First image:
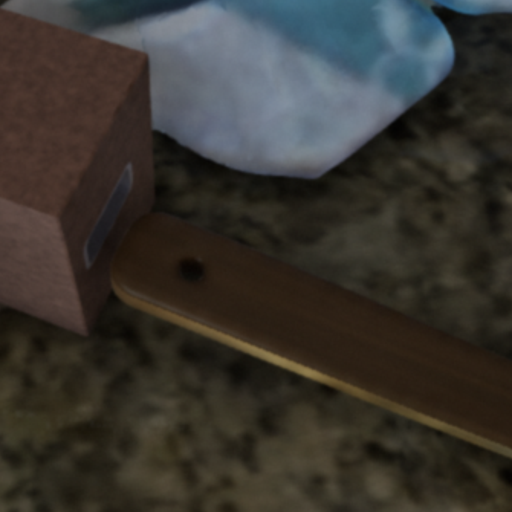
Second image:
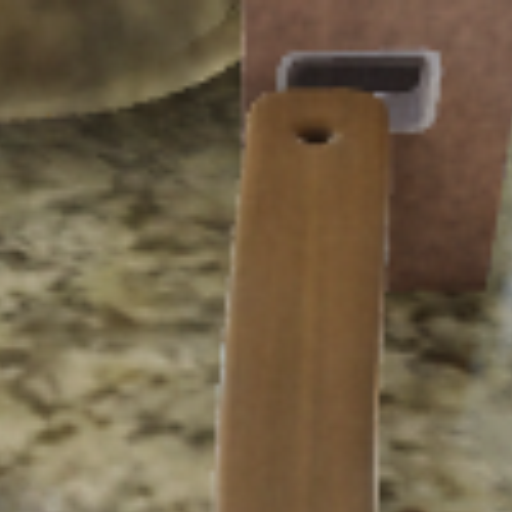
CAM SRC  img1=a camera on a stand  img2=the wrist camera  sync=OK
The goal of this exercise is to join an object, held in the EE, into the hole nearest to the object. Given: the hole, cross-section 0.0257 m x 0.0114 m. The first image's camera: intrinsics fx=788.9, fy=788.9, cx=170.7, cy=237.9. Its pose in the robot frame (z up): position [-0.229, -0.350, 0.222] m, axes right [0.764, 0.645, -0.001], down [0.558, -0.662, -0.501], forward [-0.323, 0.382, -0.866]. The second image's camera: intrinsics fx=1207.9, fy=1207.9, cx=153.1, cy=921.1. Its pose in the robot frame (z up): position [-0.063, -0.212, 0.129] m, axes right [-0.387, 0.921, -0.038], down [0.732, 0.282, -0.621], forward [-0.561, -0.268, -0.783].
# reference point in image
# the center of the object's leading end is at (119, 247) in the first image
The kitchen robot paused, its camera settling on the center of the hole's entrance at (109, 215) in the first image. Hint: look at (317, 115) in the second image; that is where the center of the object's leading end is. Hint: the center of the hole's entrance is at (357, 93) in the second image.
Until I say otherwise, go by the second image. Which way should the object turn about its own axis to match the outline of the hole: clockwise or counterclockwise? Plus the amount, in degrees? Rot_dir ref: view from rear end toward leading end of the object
0.7° counterclockwise

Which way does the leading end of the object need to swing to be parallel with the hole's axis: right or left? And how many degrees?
0.9° left

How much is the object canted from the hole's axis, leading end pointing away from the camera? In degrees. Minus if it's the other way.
-4.3

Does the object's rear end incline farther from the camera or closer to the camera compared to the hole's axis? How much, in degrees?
4.3° farther

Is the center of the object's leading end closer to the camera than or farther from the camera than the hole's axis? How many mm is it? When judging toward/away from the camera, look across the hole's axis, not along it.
0.7 mm farther
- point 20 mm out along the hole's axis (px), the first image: (181, 240)
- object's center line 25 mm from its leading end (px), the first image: (211, 285)
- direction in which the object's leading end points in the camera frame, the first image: [-0.92, -0.37, 0.13]
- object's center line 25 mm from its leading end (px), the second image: (315, 183)
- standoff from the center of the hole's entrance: 6.0 mm
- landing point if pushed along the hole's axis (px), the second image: (317, 102)
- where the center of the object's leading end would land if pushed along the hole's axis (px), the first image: (98, 240)

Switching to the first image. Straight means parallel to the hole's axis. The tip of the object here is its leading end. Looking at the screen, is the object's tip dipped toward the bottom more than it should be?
No

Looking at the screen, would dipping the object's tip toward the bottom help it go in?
Yes
